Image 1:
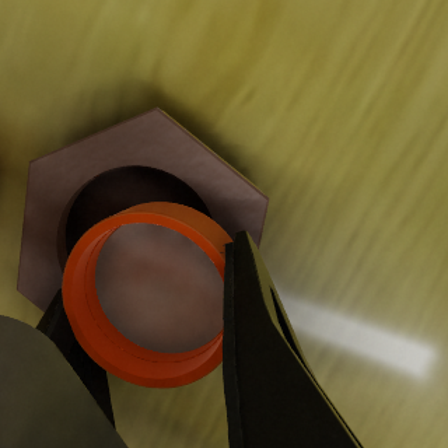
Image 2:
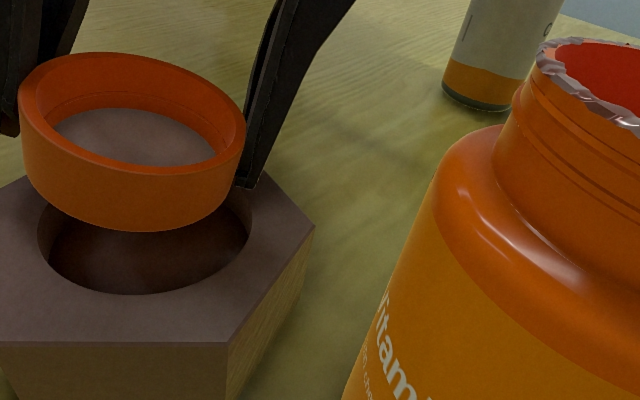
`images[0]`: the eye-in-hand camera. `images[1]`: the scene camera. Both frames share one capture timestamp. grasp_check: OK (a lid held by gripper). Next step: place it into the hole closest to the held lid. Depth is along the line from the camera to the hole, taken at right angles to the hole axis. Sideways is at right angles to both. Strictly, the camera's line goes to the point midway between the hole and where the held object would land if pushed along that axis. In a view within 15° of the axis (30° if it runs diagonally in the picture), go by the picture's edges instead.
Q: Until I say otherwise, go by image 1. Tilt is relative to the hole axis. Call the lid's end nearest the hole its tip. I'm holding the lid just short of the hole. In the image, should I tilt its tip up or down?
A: Down

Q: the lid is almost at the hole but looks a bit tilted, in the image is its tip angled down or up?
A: its tip is angled up.

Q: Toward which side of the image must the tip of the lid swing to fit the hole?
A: Left

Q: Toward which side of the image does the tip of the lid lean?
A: Right

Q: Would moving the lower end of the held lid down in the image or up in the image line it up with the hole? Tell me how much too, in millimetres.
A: up, 9.1 mm

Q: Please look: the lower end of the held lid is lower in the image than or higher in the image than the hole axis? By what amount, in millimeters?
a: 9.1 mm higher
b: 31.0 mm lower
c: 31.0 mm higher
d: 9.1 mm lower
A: d
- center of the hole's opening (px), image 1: [134, 247]
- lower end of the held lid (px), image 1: [164, 283]
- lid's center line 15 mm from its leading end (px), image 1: [149, 299]
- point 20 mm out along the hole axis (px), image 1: [125, 262]
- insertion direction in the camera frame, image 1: [0.17, -0.21, 0.96]
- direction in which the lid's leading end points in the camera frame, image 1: [0.37, -0.24, 0.90]
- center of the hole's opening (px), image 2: [152, 215]
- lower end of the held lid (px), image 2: [137, 164]
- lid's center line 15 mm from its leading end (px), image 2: [143, 118]
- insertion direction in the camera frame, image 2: [-0.17, 0.76, 0.62]
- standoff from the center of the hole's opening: 6.8 mm
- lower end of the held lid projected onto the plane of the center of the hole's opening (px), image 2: [139, 184]
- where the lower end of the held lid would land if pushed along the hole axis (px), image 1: [165, 277]

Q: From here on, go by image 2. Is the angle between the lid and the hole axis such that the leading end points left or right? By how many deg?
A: left, 11°

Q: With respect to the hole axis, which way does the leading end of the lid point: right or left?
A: left
